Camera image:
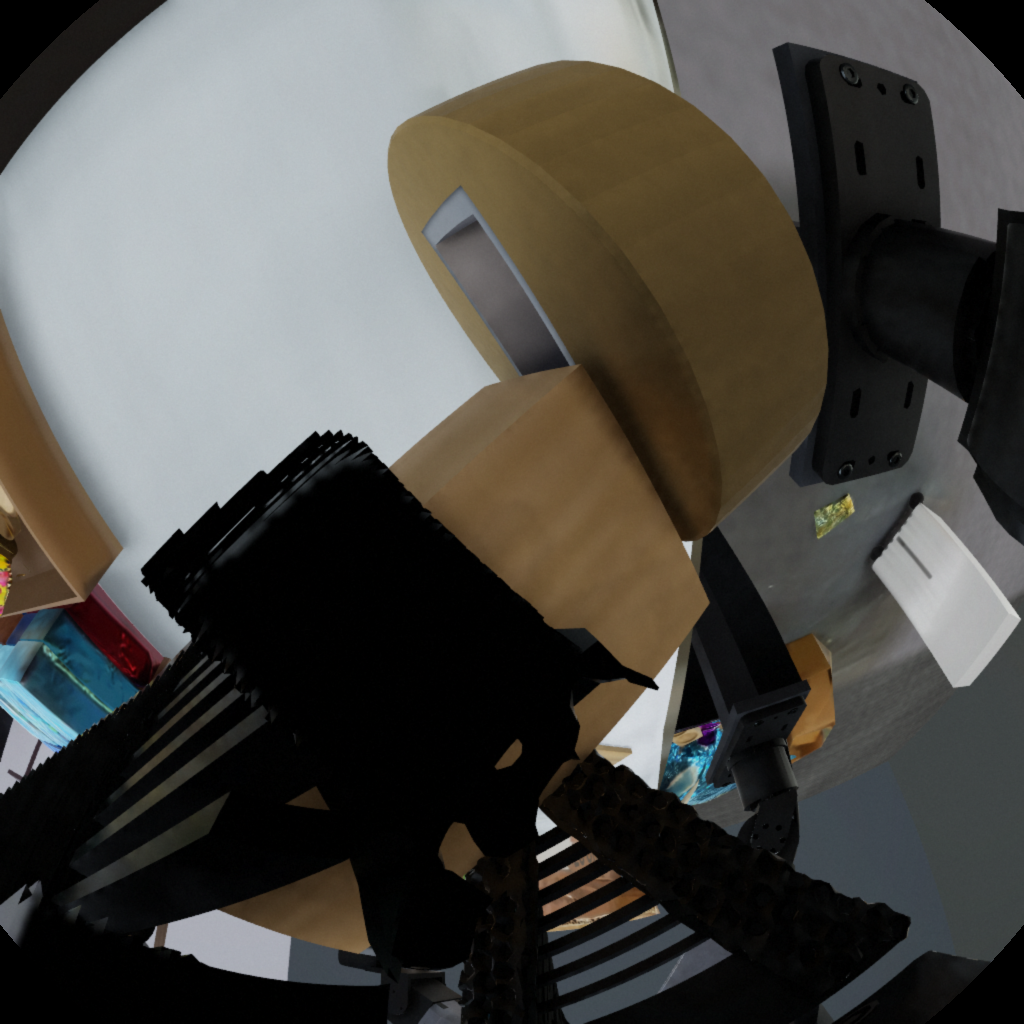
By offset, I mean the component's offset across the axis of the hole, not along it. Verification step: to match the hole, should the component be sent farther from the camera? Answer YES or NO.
YES
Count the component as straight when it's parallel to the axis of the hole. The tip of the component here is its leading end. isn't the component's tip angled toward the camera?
no
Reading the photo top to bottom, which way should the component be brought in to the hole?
Toward the top
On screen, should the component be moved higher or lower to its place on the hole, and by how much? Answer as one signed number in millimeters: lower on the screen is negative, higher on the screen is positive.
+30 mm
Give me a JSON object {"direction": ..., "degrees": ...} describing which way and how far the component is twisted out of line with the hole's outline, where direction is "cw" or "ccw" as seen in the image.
{"direction": "ccw", "degrees": 6.2}
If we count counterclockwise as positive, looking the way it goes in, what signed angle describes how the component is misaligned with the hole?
6.2°
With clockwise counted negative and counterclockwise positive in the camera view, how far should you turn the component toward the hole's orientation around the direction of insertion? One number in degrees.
-6.2°
